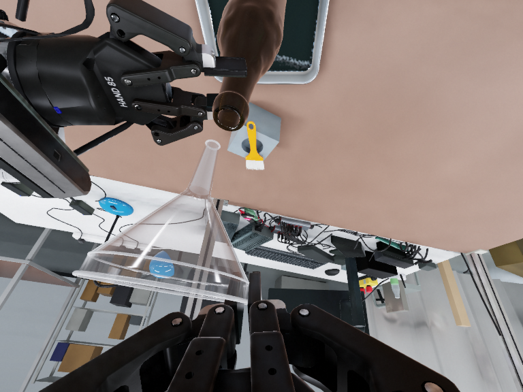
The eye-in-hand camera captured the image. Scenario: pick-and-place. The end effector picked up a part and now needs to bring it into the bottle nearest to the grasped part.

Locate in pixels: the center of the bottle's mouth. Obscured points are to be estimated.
[228, 119]
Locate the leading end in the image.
[213, 144]
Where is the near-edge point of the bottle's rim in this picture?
[231, 110]
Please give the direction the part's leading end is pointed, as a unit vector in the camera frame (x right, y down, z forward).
[0.15, -0.89, 0.44]
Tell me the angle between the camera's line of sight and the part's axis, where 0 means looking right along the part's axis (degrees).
55 deg
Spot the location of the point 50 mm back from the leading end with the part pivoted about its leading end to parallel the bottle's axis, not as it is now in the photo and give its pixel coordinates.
[197, 196]
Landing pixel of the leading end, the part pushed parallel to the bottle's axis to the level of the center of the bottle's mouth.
[221, 116]
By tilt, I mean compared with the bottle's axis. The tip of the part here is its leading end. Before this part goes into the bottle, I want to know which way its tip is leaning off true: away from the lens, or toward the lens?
Toward the lens
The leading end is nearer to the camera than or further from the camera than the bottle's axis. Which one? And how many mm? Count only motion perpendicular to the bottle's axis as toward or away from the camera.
Nearer, 0.3 mm
